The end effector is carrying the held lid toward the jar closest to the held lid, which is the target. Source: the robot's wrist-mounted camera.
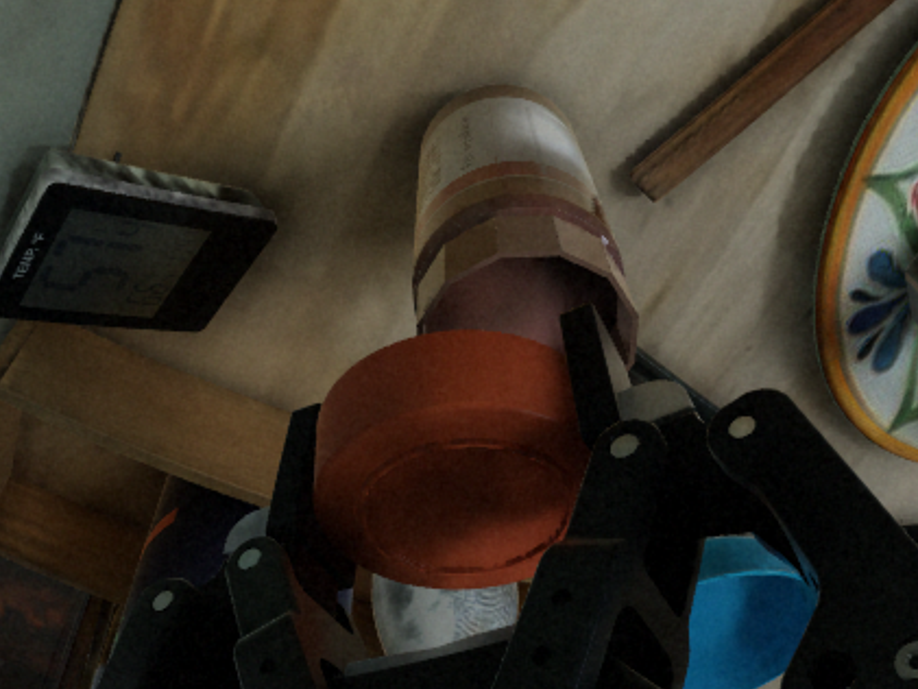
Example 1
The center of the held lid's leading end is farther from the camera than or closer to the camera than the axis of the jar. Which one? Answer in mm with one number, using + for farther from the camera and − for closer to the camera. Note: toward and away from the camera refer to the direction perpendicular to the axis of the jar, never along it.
1.3

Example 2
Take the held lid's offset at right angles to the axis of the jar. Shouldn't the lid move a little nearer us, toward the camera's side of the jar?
Yes

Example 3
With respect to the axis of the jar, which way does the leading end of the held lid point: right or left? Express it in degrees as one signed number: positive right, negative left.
-1

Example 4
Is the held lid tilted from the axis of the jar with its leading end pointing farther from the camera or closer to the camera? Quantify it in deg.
closer, 5 degrees
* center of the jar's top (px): (528,346)
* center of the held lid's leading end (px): (461,437)
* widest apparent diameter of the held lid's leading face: 287 px
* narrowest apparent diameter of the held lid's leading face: 194 px
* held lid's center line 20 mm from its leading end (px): (467,512)
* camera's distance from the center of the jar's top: 19.9 cm
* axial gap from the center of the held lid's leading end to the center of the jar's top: 27.3 mm
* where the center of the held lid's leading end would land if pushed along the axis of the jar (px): (457,358)
